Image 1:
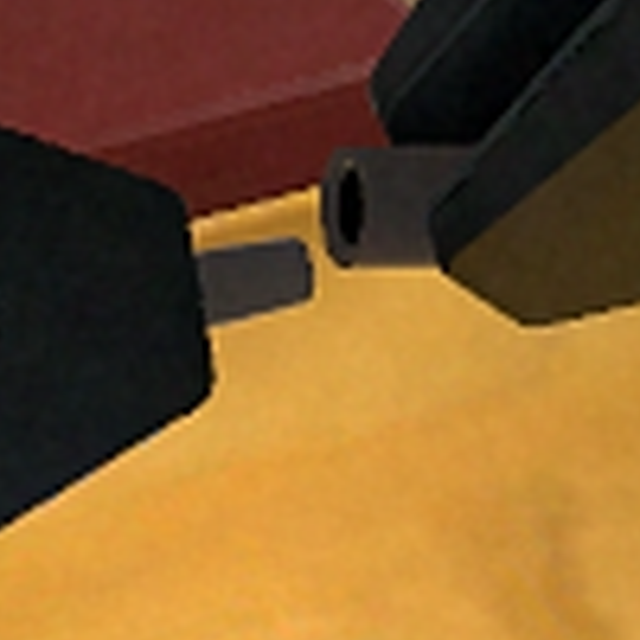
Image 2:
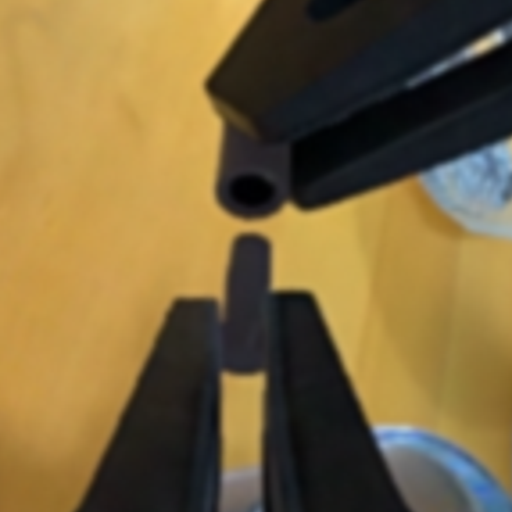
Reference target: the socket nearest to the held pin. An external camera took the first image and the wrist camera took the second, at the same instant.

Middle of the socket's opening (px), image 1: (343, 207)
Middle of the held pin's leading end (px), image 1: (300, 269)
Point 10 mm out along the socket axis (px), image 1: (208, 209)
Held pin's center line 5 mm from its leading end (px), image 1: (234, 283)
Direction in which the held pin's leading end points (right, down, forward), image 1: [0.92, -0.24, 0.31]
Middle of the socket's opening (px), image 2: (250, 194)
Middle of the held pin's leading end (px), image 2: (251, 243)
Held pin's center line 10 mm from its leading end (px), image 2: (245, 315)
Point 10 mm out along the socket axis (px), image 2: (245, 253)
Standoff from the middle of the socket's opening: 3.8 mm
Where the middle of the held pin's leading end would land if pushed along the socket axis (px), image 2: (253, 221)
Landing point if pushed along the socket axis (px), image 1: (352, 268)

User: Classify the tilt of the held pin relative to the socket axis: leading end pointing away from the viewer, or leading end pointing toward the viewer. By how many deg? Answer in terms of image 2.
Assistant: Toward, 9.5°

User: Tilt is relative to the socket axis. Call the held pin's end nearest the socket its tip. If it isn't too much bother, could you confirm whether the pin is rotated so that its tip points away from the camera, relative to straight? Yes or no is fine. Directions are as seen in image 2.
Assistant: No

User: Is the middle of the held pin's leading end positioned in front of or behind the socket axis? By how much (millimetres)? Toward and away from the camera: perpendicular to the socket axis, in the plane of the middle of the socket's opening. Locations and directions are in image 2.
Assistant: Behind, 4.3 mm

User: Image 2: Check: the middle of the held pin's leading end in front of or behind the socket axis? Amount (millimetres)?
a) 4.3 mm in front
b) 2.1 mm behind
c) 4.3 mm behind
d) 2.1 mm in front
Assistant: c
